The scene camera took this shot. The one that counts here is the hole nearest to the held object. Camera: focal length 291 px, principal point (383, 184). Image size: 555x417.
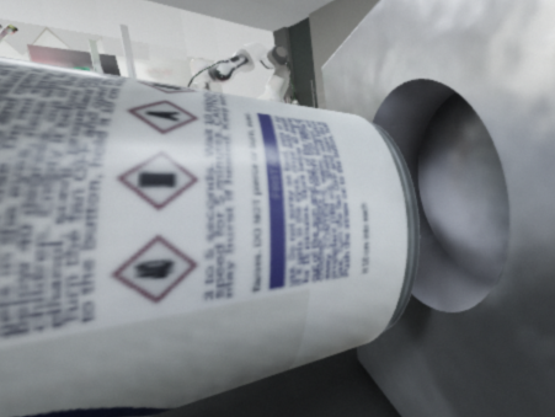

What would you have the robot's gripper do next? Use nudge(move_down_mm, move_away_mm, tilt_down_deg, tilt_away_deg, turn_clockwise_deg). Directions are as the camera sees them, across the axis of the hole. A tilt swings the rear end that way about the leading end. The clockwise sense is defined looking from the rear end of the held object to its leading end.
nudge(-4.1, -10.6, 7, 6, 0)
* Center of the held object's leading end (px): (354, 223)
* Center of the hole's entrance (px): (413, 196)
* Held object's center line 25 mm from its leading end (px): (261, 230)
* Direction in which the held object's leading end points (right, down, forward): [0.83, 0.01, 0.56]

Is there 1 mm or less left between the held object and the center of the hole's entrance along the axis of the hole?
No
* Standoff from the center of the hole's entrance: 14.5 mm
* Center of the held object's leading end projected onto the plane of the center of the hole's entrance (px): (397, 214)
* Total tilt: 10°
